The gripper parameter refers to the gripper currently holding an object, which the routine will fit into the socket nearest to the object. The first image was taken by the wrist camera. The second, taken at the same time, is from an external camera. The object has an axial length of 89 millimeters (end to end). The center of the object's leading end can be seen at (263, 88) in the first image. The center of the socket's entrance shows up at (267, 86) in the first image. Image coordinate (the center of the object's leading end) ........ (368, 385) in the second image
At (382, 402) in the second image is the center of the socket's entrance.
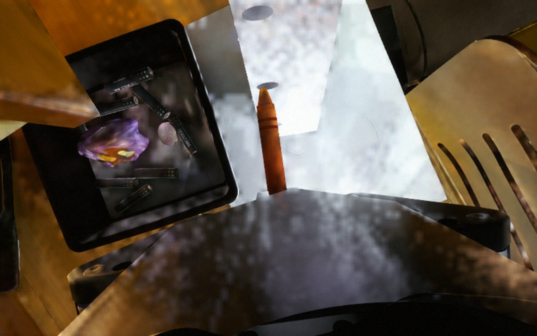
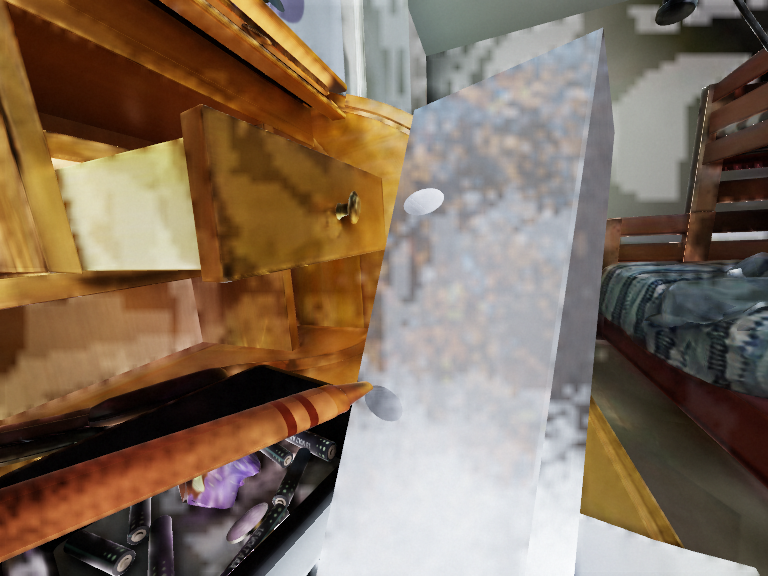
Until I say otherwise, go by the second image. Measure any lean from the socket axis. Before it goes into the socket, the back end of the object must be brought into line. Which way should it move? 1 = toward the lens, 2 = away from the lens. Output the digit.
1
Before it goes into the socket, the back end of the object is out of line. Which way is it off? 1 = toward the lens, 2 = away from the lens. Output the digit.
2
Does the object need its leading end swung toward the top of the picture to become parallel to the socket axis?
No
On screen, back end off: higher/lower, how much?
Lower, 12°
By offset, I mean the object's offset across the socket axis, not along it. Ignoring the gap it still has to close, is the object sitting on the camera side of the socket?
No
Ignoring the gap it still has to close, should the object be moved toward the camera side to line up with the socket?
Yes
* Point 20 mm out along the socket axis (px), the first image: (272, 114)
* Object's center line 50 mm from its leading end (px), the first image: (274, 168)
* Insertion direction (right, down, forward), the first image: [-0.13, -0.94, 0.30]
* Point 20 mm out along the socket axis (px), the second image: (322, 410)
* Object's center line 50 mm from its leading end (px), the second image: (113, 480)
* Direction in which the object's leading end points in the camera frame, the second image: [0.70, -0.02, 0.72]
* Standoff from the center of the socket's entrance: 3.4 mm
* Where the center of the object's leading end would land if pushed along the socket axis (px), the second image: (377, 384)
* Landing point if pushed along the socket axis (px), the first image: (262, 83)
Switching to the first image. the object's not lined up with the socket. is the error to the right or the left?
to the left
